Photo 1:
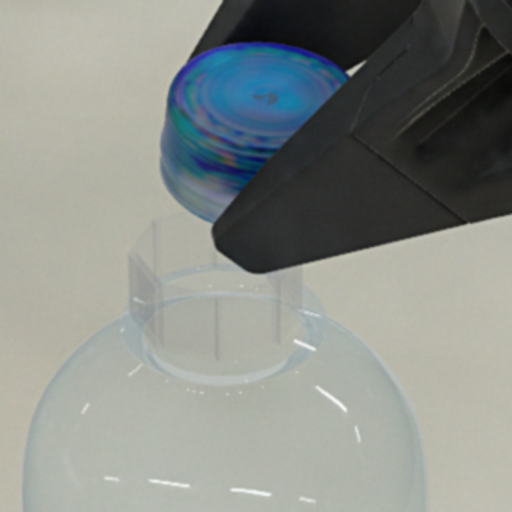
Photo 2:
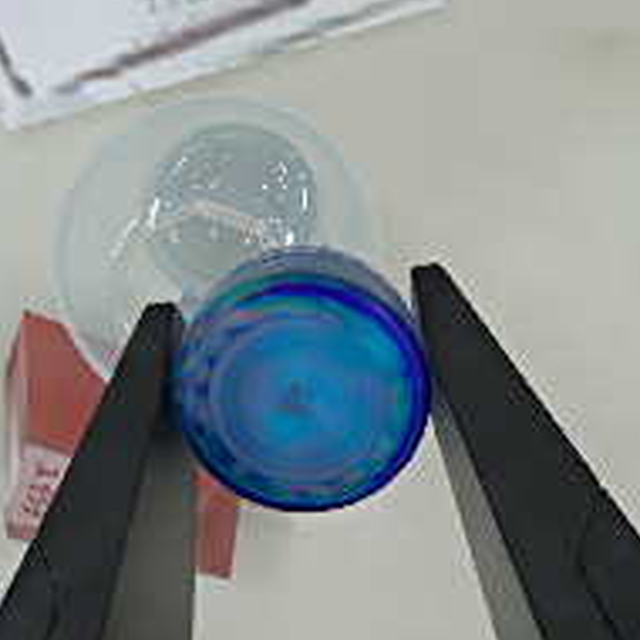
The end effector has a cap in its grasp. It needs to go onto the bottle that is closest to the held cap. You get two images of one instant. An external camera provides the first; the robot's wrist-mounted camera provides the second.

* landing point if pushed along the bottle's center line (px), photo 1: [259, 199]
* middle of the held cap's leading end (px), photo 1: [259, 173]
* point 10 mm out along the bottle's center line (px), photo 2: [194, 312]
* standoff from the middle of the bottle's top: 5.0 mm
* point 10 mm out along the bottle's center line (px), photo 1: [215, 197]
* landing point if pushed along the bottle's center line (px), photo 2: [300, 346]
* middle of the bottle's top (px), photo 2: [200, 297]
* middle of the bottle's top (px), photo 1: [215, 250]
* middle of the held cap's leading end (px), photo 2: [302, 356]
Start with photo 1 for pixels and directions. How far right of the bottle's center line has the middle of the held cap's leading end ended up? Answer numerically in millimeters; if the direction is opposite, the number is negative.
+7.0
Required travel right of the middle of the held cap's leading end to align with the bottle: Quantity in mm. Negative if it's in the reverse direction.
-7.0
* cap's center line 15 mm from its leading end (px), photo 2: [298, 400]
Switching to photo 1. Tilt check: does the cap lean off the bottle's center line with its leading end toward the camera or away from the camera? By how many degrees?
away, 5°
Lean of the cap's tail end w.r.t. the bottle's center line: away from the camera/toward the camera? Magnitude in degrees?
toward, 5°
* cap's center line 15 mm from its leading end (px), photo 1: [267, 98]
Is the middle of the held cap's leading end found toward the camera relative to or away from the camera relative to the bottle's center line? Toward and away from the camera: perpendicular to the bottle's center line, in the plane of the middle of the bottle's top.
away
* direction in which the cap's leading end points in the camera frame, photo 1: [-0.06, 0.77, 0.64]
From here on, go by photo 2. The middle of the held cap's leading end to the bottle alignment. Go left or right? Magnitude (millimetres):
left, 14.8 mm
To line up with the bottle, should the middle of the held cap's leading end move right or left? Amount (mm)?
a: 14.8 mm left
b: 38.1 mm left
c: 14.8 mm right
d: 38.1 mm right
a
